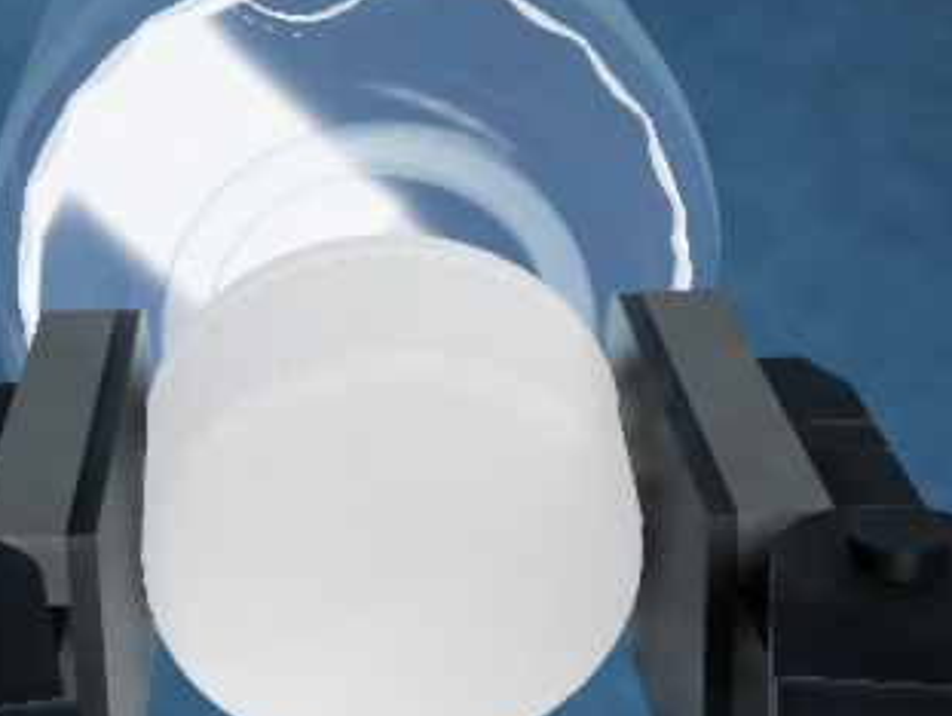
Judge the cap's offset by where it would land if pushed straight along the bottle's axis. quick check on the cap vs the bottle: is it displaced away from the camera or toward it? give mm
away from the camera, 2 mm
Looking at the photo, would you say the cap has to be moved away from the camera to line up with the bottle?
No
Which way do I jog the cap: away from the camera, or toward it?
toward
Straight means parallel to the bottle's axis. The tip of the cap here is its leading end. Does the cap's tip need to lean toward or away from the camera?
It needs to lean away from the camera.
